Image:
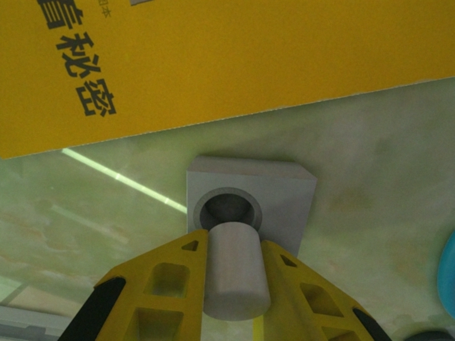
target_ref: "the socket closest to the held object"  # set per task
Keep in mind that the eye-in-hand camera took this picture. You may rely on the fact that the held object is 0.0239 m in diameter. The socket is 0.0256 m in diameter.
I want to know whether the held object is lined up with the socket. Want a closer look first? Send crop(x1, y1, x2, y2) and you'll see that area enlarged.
crop(110, 141, 310, 341)
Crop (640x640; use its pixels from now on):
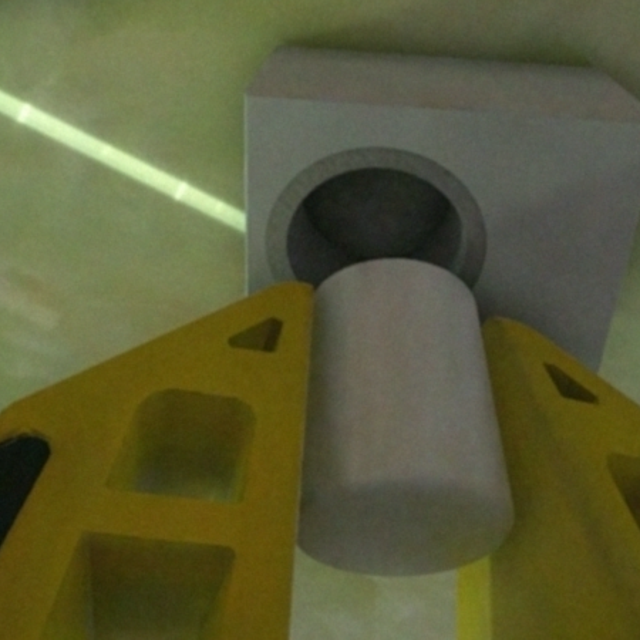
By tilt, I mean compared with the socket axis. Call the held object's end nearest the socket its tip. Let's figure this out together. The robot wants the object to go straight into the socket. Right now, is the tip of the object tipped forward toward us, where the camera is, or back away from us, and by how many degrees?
Forward toward us, 12.9 degrees.
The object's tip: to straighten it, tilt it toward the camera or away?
Away, by 12.9°.
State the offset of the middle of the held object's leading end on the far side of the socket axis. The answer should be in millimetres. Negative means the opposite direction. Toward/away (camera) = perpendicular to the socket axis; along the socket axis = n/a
9.4
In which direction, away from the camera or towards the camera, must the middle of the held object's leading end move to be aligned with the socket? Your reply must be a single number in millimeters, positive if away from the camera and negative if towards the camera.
-9.4
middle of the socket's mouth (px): (375, 247)
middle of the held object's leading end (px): (391, 317)
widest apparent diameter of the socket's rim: 180 px
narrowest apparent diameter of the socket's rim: 153 px
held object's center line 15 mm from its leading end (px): (395, 425)
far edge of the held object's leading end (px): (391, 366)
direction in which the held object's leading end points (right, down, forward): [-0.01, -0.53, 0.85]
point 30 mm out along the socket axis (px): (373, 440)
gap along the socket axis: 3.1 mm
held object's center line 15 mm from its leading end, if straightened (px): (394, 407)
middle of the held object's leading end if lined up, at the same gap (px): (375, 261)
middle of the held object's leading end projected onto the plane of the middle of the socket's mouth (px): (391, 302)
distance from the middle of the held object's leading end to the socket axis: 9.7 mm
